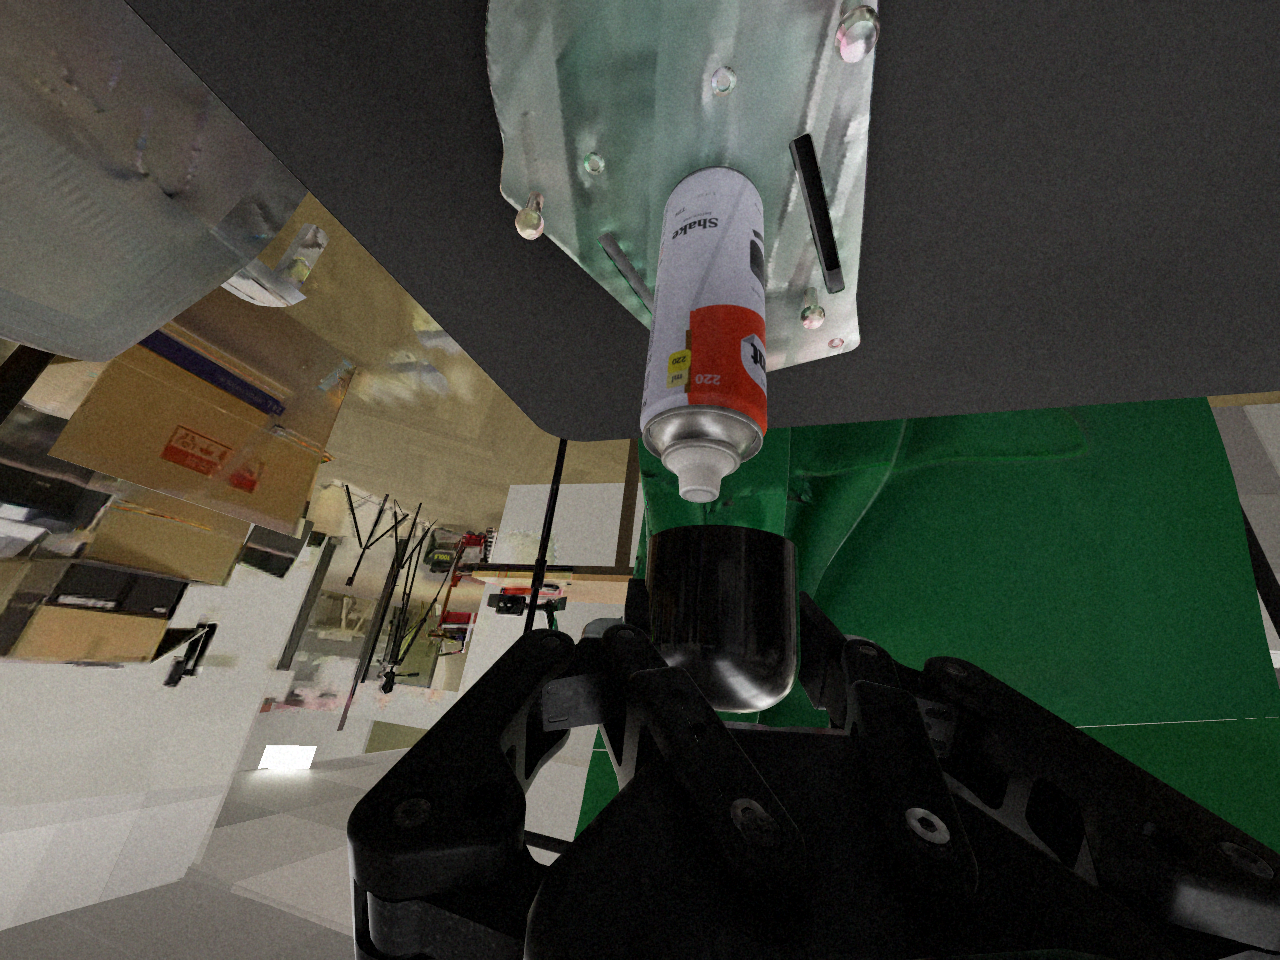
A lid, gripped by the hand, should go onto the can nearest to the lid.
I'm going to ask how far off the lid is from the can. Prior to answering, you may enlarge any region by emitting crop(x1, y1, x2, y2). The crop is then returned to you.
crop(500, 420, 820, 740)
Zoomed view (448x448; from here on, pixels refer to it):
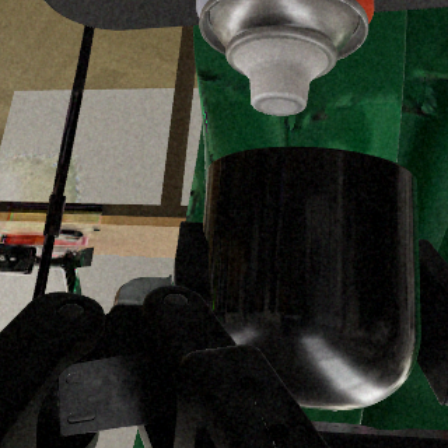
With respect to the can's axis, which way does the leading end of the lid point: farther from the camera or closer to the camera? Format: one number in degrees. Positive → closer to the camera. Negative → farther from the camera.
0
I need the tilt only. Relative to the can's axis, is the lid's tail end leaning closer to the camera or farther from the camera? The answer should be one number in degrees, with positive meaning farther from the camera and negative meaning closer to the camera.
0
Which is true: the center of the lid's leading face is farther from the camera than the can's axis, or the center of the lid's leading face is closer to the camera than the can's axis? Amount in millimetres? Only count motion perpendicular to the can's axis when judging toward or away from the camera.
closer, 2.9 mm
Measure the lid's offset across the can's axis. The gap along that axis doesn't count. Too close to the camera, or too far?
Too close.
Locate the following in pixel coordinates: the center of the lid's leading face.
[309, 179]
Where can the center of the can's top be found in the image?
[278, 106]
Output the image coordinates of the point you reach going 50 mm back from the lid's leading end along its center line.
[303, 391]
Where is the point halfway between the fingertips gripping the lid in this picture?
[296, 257]
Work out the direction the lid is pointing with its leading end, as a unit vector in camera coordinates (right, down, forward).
[0.10, -0.91, 0.41]
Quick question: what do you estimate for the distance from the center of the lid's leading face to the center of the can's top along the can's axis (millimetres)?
21.5 mm
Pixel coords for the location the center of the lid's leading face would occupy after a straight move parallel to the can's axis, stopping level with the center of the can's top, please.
[310, 104]
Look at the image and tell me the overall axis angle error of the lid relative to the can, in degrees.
0 deg
